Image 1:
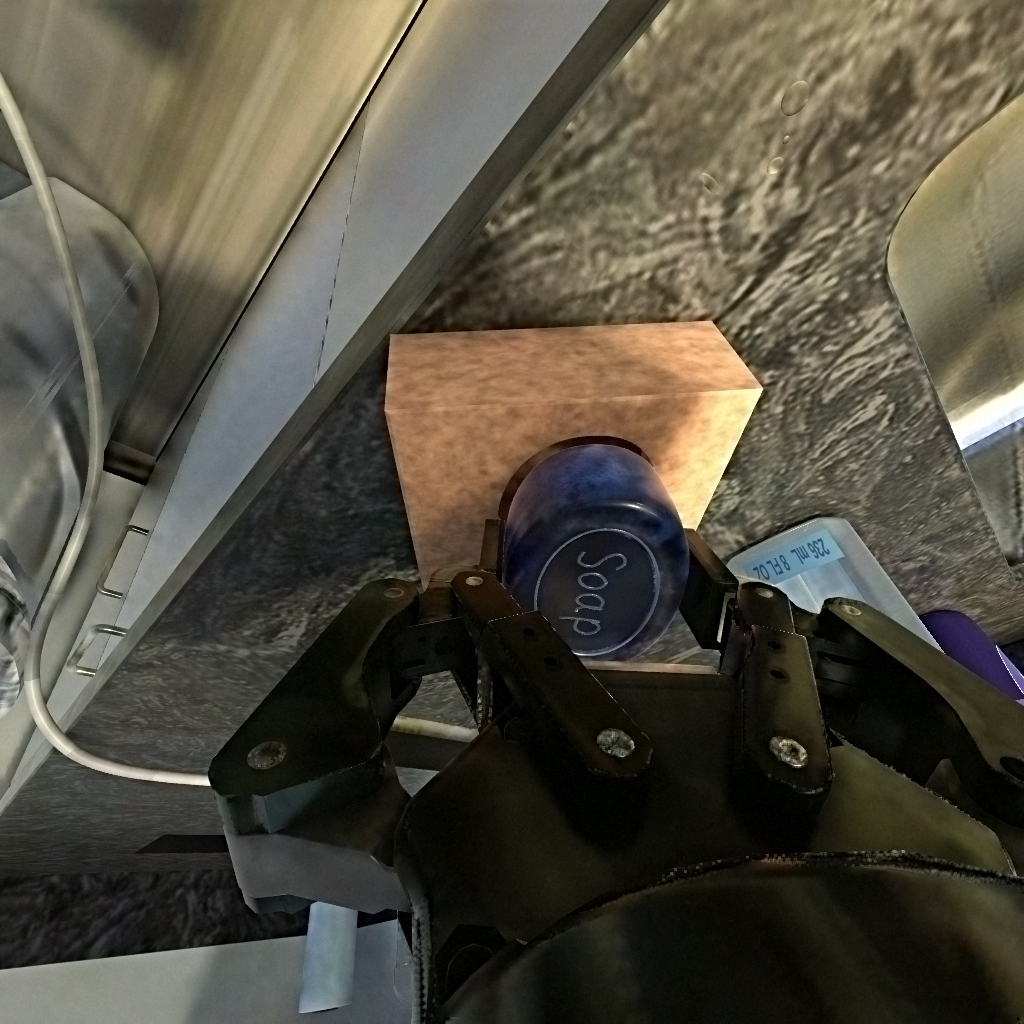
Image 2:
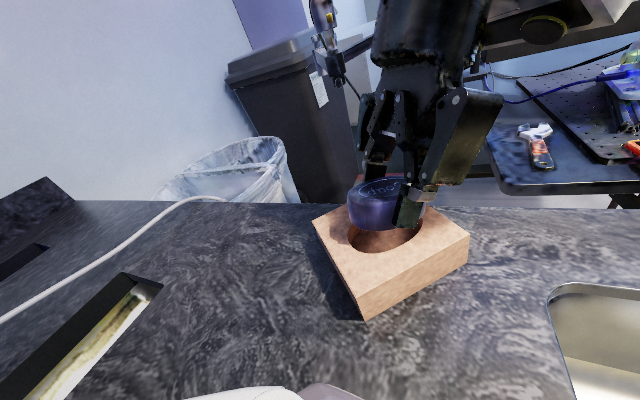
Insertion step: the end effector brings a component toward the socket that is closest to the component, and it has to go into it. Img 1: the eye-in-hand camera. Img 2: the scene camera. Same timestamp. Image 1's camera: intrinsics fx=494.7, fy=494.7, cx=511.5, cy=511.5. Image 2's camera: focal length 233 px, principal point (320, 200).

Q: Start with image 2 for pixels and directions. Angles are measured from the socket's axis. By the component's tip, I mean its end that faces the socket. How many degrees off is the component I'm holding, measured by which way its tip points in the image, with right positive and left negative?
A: -8°
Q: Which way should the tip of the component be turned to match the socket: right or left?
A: Right
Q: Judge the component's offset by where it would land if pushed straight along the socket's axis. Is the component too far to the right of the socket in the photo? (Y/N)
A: Y
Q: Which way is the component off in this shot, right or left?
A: It's off to the right.
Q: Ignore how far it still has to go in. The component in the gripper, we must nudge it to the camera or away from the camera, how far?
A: To the camera, 2.6 mm.
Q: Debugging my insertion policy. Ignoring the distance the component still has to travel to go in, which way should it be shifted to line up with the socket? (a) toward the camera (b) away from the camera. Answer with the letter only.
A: a
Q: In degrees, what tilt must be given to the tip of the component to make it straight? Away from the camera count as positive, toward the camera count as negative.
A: +12°
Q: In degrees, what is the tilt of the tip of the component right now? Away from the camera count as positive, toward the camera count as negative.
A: -12°
